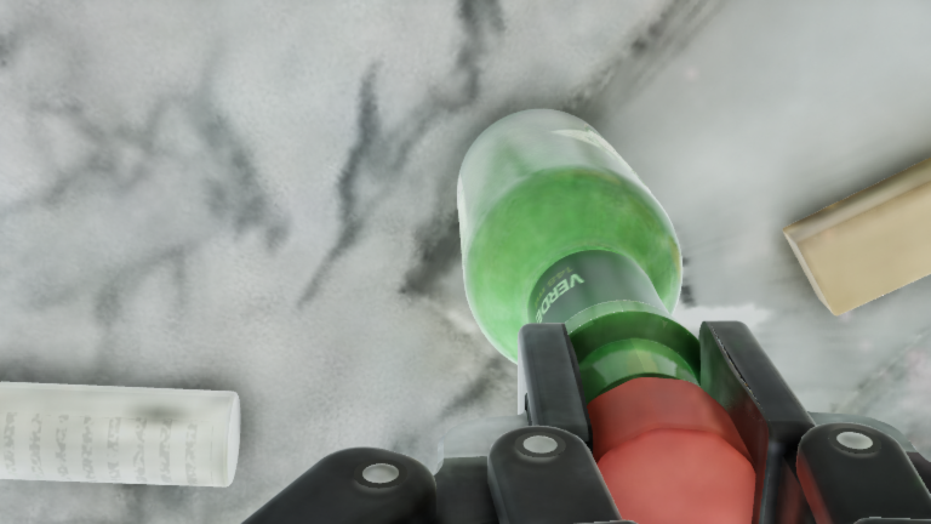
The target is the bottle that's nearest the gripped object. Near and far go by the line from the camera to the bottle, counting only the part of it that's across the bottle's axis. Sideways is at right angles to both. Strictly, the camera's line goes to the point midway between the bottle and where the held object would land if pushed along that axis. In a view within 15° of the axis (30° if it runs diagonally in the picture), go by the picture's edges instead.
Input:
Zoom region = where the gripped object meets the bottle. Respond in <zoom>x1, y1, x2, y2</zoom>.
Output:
<zoom>510, 264, 770, 524</zoom>
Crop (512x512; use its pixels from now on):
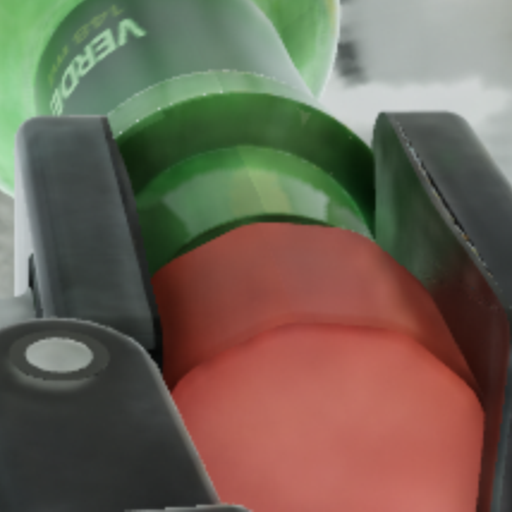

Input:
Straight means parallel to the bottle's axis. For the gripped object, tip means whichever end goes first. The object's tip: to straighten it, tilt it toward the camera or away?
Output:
Away, by 2.9°.

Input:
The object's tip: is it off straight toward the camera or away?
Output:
Toward, by 2.9°.
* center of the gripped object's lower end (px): [276, 369]
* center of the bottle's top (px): [267, 344]
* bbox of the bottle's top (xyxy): [129, 214, 407, 470]
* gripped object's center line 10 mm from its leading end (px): [304, 443]
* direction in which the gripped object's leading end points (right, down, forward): [-0.03, -0.33, 0.94]
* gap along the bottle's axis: 3 mm
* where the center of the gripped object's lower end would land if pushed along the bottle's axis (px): [267, 348]
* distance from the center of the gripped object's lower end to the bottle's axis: 0 mm
